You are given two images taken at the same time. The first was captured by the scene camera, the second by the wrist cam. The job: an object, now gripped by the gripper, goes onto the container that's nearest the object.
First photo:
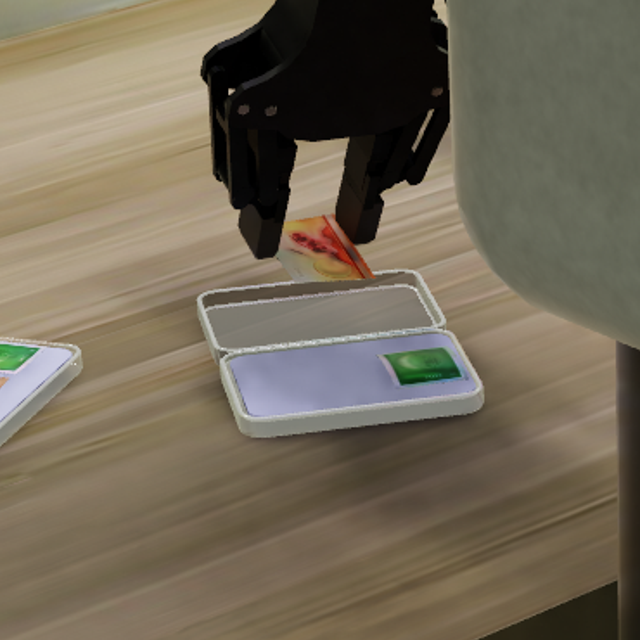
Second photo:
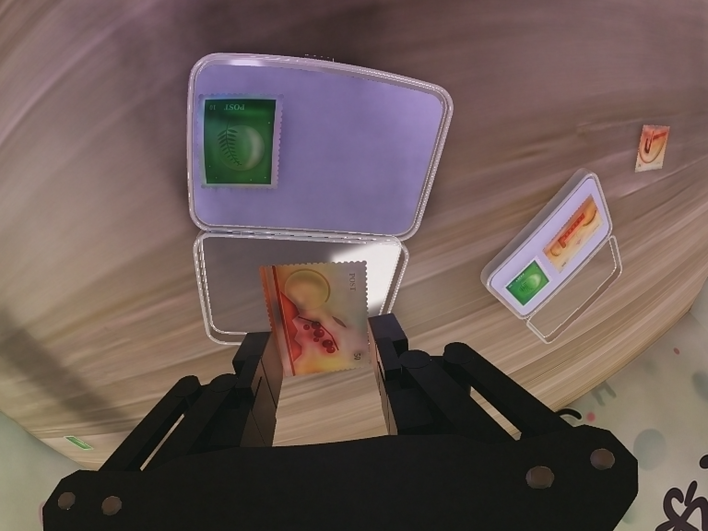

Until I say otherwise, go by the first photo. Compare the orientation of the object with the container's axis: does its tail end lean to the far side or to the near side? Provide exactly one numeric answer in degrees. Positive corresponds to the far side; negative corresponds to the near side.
-10
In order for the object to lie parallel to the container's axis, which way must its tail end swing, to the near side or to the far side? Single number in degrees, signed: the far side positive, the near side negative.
10
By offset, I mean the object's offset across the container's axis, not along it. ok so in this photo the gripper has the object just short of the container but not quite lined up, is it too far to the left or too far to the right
too far to the left
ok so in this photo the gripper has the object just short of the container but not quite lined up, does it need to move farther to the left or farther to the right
farther to the right
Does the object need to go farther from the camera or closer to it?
Closer to the camera, by 12.9 mm.
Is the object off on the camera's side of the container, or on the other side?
the other side
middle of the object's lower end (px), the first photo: (314, 252)
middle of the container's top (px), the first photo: (334, 341)
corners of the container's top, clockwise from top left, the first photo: (193, 292), (416, 267), (489, 395), (241, 425)
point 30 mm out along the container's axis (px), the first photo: (329, 260)
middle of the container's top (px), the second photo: (306, 235)
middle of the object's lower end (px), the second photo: (319, 322)
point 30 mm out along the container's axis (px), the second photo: (314, 292)
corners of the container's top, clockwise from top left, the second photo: (191, 49), (459, 88), (378, 345), (208, 344)
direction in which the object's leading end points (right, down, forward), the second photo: [-0.09, -0.40, 0.91]
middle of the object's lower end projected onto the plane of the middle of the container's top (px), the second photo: (311, 267)
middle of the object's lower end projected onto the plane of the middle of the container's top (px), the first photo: (318, 328)
